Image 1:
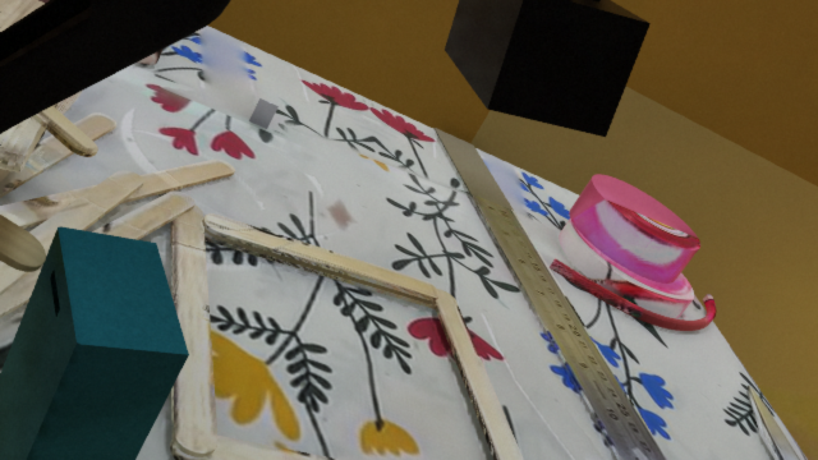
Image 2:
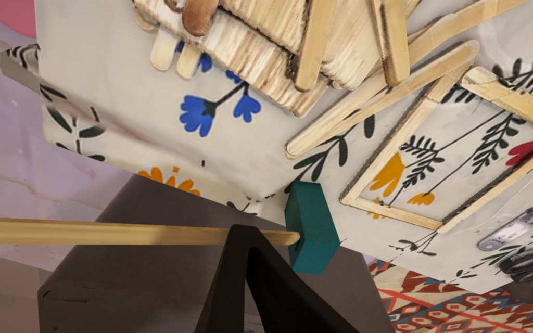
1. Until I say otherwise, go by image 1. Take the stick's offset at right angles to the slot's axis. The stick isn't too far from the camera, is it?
Yes, it is.

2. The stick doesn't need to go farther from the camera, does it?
No, it doesn't.

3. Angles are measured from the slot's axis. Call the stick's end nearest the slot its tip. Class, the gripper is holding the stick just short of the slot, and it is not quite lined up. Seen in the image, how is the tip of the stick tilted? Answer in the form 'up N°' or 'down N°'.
down 24.4°

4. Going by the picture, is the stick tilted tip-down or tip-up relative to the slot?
tip-down

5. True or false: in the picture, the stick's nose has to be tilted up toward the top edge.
True

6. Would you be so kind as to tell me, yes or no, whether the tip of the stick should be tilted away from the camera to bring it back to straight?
Yes

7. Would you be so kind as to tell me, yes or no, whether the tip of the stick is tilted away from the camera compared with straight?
No

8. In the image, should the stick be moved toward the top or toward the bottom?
Bottom

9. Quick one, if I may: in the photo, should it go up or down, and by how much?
Down, 5.6 mm

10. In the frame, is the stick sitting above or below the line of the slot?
Above
